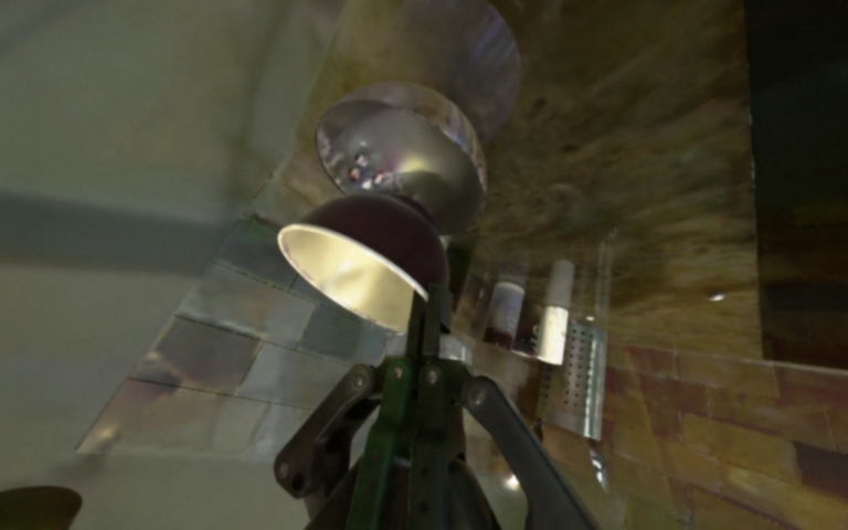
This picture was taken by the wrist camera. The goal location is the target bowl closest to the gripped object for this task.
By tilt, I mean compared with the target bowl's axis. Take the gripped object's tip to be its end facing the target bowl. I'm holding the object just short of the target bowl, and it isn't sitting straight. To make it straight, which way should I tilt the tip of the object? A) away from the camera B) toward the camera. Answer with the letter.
B

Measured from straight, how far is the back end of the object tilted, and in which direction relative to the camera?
8°, toward the camera

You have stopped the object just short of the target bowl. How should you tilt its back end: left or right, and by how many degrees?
Right, 8°

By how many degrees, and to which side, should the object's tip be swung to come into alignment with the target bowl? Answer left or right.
8 degrees, left

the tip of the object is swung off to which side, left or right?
right

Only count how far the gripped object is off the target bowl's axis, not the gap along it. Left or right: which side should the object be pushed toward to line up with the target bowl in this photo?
left

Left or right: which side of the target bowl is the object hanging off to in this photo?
right

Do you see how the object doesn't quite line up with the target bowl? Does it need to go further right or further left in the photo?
It needs to go further left.

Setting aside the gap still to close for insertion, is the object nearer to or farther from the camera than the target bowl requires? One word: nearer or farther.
farther

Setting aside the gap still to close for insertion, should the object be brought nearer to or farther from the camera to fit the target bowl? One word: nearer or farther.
nearer

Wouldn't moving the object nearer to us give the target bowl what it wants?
Yes
